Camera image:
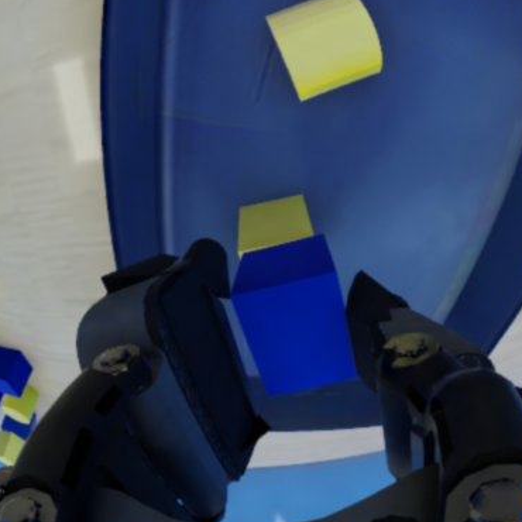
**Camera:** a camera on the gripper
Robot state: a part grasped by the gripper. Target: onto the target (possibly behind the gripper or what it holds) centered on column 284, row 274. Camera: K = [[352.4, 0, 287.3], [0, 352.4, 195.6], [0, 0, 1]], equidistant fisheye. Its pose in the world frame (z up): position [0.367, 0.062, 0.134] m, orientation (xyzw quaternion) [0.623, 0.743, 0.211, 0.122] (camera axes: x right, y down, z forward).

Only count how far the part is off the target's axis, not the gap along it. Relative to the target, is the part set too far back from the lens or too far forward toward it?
Too far forward toward the lens, 2.4 mm.
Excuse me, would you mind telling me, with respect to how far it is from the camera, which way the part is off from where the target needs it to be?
Too near the camera
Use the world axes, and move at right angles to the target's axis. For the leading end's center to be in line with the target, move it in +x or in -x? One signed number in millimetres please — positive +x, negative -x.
+3.3
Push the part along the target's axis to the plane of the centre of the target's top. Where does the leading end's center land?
(292, 267)
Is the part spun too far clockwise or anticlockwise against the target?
anticlockwise
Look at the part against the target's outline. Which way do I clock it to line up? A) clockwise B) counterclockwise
A
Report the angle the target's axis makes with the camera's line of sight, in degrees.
41°
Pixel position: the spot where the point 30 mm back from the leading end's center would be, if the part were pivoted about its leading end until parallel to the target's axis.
(306, 362)
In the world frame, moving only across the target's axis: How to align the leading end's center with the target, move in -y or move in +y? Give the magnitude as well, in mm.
-y, 2.6 mm
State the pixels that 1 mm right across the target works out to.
2.7
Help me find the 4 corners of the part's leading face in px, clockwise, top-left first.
(242, 253), (323, 233), (344, 323), (271, 339)
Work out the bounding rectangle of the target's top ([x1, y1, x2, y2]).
[237, 235, 325, 306]
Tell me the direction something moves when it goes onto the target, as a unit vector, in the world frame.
[0.00, 0.00, -1.00]
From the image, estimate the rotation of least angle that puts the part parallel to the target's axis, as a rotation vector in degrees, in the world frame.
[-7, 15, 0]
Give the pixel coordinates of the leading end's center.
(296, 290)
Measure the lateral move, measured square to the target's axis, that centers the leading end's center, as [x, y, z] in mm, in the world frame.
[3.3, -2.6, 0.0]
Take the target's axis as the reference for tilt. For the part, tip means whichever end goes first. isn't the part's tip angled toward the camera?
no
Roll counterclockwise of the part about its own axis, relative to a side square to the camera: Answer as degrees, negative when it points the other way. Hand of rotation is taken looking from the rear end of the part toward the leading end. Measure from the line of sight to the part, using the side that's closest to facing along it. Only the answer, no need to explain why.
+10
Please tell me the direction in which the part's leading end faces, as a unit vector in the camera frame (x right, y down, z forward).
[-0.01, -0.20, 0.98]
